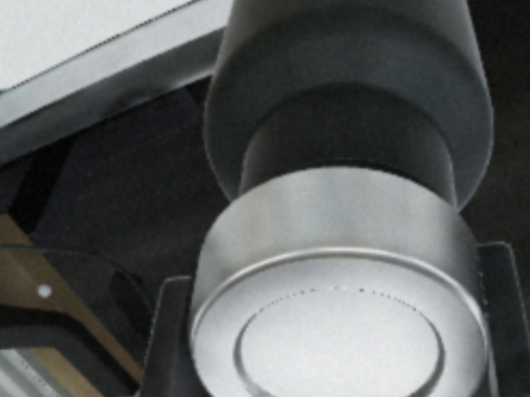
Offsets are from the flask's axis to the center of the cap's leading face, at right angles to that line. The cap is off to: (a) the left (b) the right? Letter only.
a

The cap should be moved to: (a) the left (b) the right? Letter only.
b

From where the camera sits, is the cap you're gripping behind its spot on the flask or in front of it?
In front

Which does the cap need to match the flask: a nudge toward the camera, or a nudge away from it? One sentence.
It needs a nudge away from the camera.
